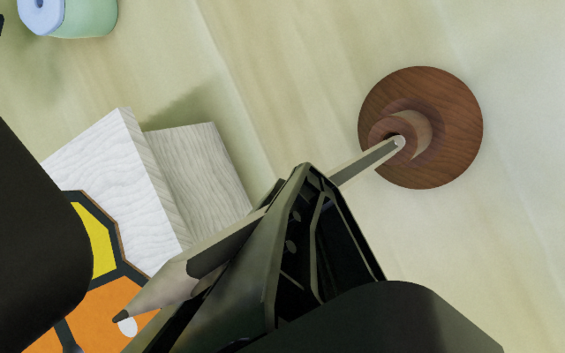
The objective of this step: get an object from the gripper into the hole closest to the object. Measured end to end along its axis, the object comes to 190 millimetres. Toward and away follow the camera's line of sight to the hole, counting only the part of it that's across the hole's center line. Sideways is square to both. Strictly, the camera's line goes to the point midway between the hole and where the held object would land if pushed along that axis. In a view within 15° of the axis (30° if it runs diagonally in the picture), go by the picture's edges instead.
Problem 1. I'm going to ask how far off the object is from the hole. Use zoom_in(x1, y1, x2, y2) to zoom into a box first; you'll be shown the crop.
zoom_in(340, 80, 440, 180)
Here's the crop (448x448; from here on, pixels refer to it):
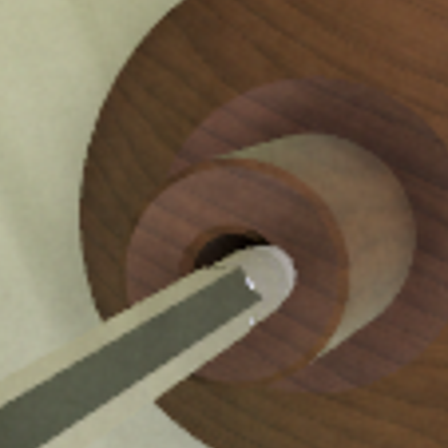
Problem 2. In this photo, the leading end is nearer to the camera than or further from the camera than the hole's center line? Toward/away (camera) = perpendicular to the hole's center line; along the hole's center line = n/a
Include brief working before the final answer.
Leading end at (266,274), hole at (229,275)
Gap along the axis ≈ 2.7 mm
Pushed straight in, it lands at (272,271)
Its miss has a component of 40.2 px nearer to the camera
Scale that way ≈ 8.93 px/mm
Offset = 40.2 / 8.93 = 4.5 mm
So: nearer
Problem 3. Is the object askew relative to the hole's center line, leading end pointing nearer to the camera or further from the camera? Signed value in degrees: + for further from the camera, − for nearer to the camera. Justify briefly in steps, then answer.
Leading end at (266,274)
50 mm back along its center line: (142,351)
If it were straight, that would be at (126,345)
The difference has a component of 11.6 px nearer to the camera
At about 10.74 px/mm, that's 11.6 / 10.74 = 1.1 mm
Its back end leans asin(1.1 / 50) = 1° that way, so its leading end points further from the camera
So: 1
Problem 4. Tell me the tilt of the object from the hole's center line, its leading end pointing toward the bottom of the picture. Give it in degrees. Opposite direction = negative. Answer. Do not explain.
-1
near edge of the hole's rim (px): (271,255)
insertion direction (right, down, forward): [0.46, -0.19, 0.87]
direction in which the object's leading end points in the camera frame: [0.43, -0.20, 0.88]
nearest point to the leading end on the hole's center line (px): (223,278)
